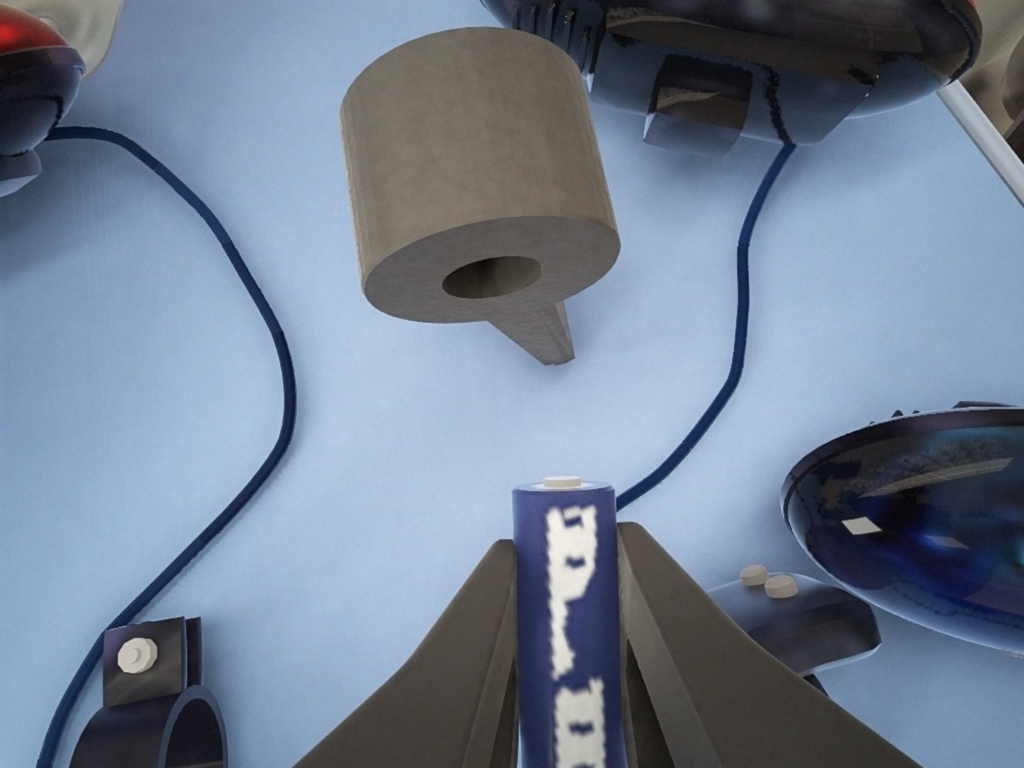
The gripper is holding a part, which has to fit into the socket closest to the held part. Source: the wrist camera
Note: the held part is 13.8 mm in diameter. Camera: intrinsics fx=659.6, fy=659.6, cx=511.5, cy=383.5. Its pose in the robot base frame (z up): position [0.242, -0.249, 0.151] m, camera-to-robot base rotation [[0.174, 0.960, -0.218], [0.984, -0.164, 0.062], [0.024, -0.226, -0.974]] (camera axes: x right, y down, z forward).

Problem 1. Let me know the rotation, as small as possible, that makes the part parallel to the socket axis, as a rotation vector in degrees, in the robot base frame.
[0, -10, 8]

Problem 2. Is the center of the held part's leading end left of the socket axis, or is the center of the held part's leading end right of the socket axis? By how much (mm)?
Right, 4.4 mm

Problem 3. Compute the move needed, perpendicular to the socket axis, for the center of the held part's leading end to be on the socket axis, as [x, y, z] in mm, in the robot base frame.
[0.0, -4.2, -1.6]

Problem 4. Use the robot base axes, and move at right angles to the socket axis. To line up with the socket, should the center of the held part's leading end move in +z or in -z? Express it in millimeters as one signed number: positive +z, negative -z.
-1.6

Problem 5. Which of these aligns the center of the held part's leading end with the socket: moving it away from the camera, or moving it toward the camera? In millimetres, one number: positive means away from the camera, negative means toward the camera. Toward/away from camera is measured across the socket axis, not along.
1.2

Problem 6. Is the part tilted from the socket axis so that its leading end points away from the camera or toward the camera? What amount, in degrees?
Toward, 10 deg

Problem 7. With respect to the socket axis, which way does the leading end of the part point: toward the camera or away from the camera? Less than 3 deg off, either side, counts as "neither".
Toward

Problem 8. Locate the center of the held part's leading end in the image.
[562, 477]

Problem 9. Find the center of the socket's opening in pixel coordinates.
[493, 278]

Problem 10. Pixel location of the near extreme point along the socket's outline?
[488, 258]

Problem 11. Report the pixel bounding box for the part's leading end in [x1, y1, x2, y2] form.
[510, 473, 614, 483]

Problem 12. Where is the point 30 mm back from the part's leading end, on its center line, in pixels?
[571, 706]

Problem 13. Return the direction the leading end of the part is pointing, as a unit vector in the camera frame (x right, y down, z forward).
[-0.04, -1.00, 0.05]

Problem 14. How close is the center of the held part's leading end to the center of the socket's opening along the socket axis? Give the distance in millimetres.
30.2 mm

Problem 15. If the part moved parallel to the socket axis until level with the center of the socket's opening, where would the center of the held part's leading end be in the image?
[522, 270]

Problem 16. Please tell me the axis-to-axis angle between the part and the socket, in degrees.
13 deg
